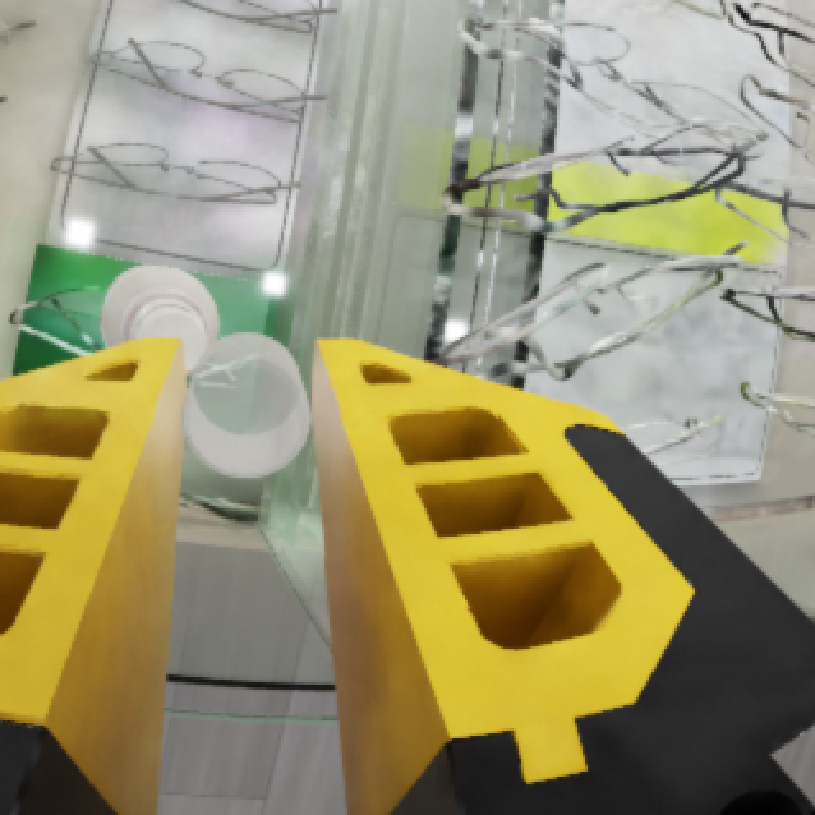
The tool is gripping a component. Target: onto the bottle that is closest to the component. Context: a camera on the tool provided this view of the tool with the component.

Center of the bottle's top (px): (173, 344)
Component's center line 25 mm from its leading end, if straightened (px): (278, 414)
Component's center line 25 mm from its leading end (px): (245, 420)
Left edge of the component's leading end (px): (193, 383)

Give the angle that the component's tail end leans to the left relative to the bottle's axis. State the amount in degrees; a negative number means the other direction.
9

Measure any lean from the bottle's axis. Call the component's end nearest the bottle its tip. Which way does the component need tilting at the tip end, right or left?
Left

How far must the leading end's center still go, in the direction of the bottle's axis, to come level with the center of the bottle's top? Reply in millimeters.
Hard to tell when looking along the axis: probably 16 to 31 mm. A look from the side would settle it.
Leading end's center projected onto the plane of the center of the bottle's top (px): (225, 364)
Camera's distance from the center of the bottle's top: 14.4 cm

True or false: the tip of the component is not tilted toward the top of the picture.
False

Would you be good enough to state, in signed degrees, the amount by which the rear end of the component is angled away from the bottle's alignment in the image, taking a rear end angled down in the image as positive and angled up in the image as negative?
+2°

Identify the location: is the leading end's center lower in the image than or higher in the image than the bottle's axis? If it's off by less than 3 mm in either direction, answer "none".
Lower

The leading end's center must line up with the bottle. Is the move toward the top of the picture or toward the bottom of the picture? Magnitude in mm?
Up, 4 mm
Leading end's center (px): (247, 384)
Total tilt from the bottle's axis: 9 degrees
